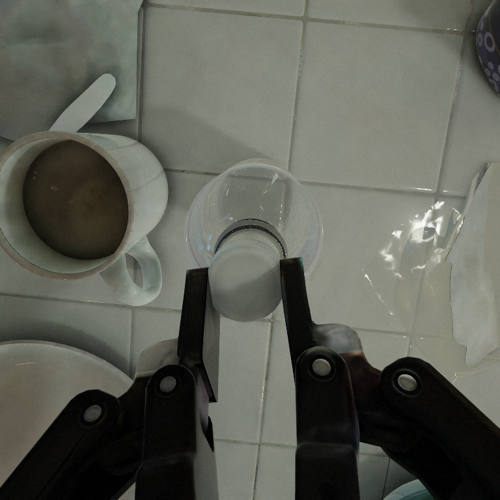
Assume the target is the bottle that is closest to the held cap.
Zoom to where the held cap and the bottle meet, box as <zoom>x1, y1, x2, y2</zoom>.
<zoom>190, 190, 340, 340</zoom>
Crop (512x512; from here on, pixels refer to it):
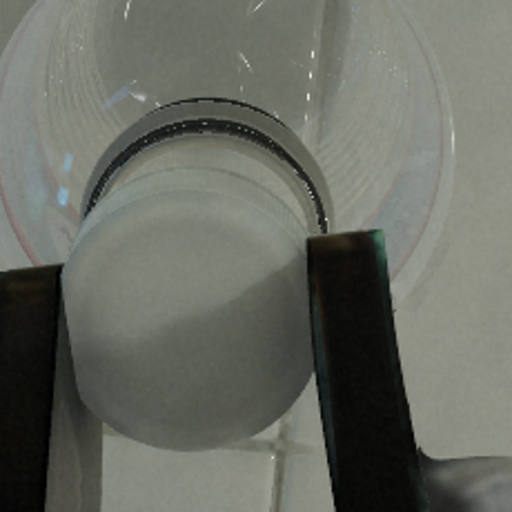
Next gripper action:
Shift the held cap 0.5 mm right and 3.1 mm closer to the camera. Then slide it straight on.
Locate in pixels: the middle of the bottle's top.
(203, 252)
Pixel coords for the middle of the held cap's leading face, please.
(193, 291)
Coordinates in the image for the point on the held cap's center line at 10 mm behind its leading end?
(188, 317)
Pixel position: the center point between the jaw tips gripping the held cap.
(195, 322)
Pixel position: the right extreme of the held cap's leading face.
(321, 309)
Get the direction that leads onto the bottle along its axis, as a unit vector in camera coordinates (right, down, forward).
[0.03, -0.22, 0.97]
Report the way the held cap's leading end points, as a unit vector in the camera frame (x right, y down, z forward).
[0.03, -0.19, 0.98]
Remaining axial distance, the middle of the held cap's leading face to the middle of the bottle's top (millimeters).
Hard to tell when looking along the axis: probably 0 to 14 mm. A look from the side would help.
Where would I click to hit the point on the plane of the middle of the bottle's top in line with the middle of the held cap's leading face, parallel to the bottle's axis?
(194, 280)
